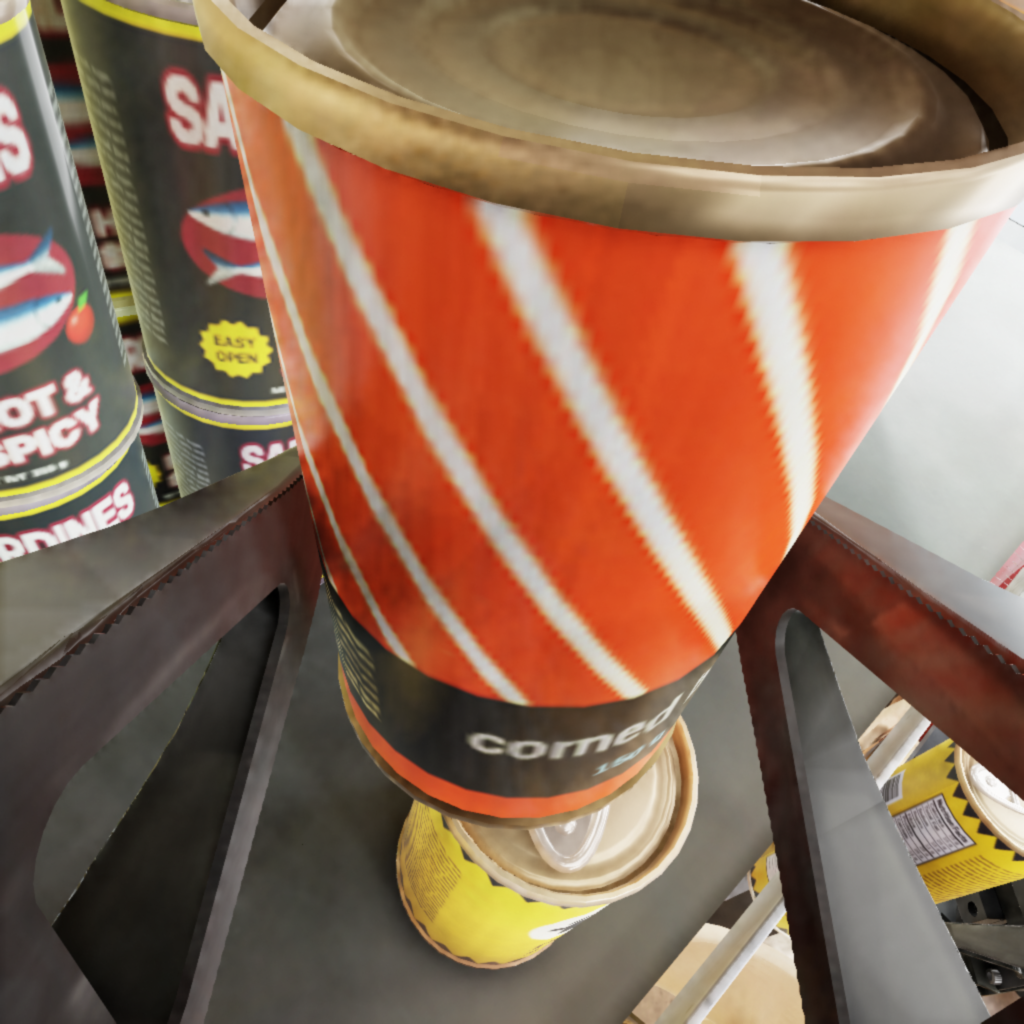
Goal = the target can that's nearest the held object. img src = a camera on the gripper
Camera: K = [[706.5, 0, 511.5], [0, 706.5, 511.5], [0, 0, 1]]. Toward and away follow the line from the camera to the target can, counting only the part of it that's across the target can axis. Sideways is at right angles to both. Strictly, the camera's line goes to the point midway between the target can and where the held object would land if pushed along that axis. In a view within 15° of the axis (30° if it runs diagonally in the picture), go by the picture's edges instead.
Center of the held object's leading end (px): (512, 652)
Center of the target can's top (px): (568, 749)
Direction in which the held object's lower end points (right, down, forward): [-0.09, 0.63, 0.77]
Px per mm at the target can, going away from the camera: 4.8
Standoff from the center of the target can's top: 32.8 mm
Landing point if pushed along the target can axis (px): (478, 731)
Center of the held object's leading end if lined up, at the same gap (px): (621, 674)

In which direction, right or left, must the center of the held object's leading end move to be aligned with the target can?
Right
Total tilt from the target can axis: 6.2°
